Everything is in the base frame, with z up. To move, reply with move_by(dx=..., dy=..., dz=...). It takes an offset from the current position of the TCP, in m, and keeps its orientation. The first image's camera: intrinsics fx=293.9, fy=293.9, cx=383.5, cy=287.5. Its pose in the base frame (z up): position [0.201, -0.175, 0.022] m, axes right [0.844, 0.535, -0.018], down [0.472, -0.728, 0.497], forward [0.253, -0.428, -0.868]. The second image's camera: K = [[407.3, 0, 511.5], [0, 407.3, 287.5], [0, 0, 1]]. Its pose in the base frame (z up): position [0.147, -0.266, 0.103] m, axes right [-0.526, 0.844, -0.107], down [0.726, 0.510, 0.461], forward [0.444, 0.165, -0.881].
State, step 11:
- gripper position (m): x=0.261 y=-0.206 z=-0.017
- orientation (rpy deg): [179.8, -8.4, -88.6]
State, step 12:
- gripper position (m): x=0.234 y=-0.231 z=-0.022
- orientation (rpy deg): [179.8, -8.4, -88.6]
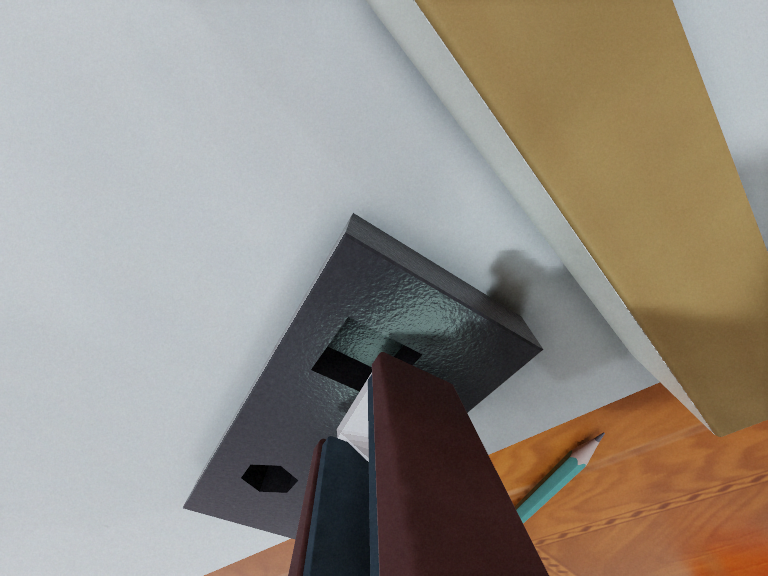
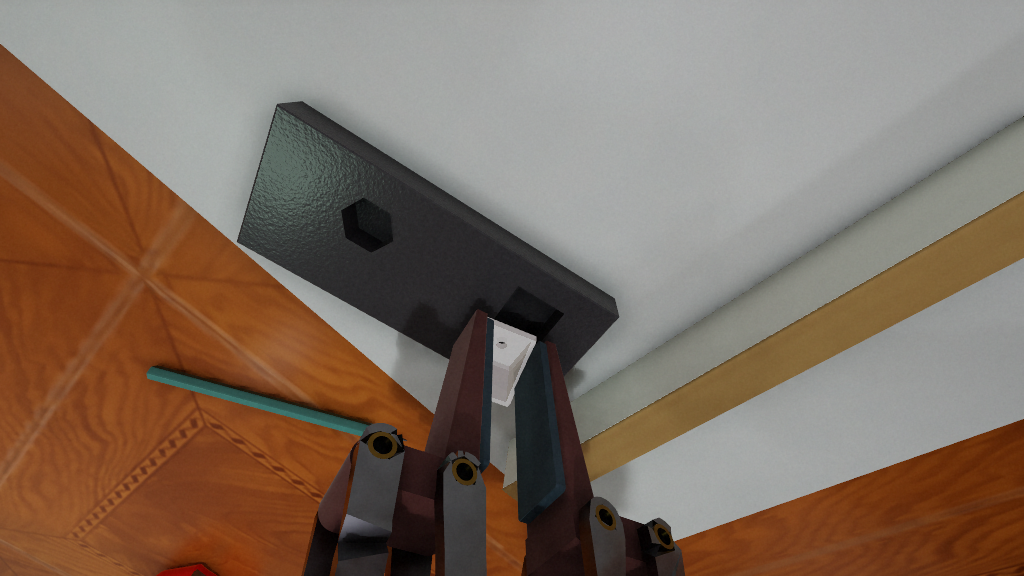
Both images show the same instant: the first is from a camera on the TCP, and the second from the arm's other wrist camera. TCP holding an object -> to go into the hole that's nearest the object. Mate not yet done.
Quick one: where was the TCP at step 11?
x=0.261 y=-0.206 z=-0.017
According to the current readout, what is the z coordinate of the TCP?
-0.022 m
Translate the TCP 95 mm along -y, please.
move_by(dx=0.000, dy=-0.095, dz=0.000)
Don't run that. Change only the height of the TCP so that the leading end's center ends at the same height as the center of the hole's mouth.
move_by(dx=0.000, dy=0.000, dz=-0.007)
